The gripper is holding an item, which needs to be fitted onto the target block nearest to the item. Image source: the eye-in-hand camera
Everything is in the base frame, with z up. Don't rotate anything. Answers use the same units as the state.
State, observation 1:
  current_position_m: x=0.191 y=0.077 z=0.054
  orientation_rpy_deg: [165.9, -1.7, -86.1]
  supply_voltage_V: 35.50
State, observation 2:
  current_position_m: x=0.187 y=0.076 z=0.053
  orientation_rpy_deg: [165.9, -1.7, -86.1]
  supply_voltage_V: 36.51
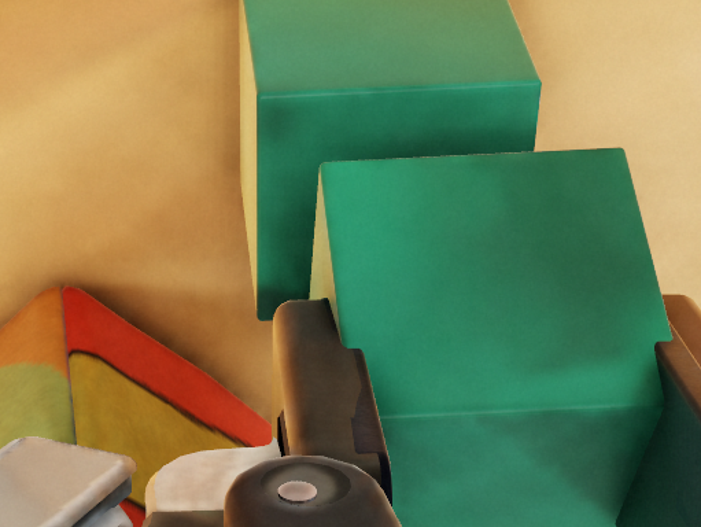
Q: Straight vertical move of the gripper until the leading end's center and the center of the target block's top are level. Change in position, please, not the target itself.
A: x=0.000 y=0.000 z=-0.009
